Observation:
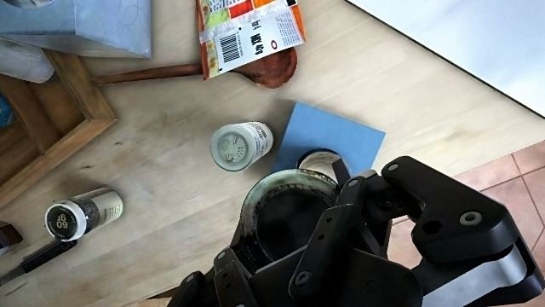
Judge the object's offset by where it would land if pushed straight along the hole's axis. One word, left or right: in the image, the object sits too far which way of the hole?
right

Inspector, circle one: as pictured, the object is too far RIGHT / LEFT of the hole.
Right

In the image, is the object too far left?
No

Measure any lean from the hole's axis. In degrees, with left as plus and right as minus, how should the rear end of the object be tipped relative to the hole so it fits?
-4°

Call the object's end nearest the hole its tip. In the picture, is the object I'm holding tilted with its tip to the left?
No

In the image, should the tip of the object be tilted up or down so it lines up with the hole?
up

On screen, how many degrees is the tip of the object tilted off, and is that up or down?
4°, down
